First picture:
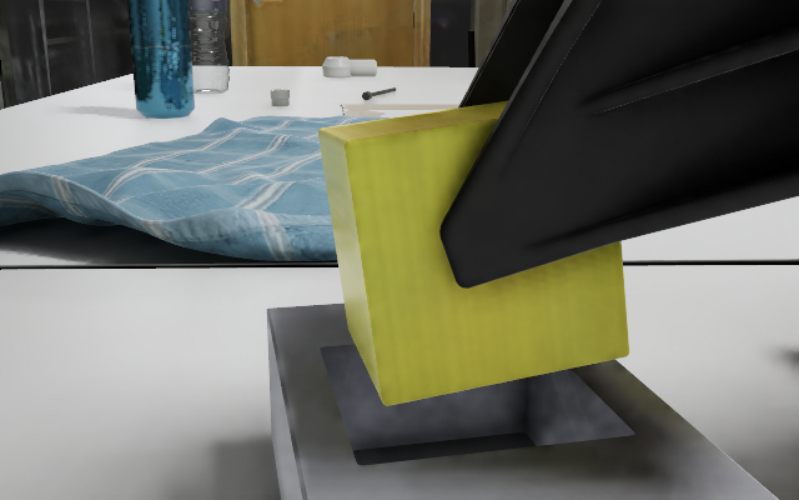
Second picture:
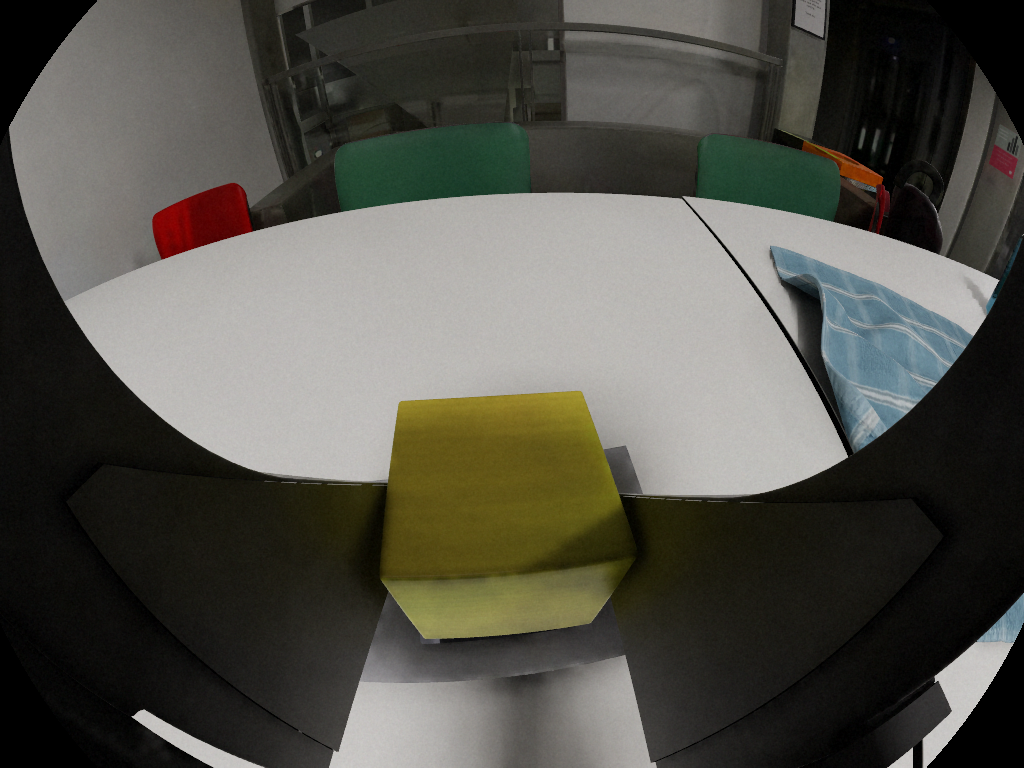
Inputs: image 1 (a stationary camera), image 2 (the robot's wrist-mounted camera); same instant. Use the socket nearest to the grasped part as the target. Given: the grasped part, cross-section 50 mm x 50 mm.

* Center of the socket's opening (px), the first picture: [460, 386]
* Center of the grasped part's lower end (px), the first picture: [474, 343]
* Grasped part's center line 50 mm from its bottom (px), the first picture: [447, 116]
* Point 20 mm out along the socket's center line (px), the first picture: [463, 300]
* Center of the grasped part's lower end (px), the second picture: [500, 561]
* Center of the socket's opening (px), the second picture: [494, 560]
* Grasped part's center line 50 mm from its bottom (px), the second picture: [499, 468]
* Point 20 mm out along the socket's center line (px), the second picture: [488, 541]
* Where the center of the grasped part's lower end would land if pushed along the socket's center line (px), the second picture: [502, 569]
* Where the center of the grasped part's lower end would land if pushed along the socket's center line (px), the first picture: [472, 380]
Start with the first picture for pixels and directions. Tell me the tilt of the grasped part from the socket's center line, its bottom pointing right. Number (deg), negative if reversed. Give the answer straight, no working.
8.4
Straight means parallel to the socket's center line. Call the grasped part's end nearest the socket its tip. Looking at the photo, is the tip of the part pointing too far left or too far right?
It's pointing too far right.
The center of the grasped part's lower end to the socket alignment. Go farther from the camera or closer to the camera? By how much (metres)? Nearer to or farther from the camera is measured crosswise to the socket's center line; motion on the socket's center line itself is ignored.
Closer, 0.003 m
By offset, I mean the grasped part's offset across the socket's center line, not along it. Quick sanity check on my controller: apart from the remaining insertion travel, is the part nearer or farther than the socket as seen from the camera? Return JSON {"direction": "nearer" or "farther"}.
{"direction": "farther"}
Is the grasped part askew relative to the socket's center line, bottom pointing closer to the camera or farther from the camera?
Closer
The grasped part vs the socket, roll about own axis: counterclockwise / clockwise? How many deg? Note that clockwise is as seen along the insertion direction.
Clockwise, 1.2°
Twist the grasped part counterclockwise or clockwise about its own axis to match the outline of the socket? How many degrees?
Counterclockwise, 1.2°
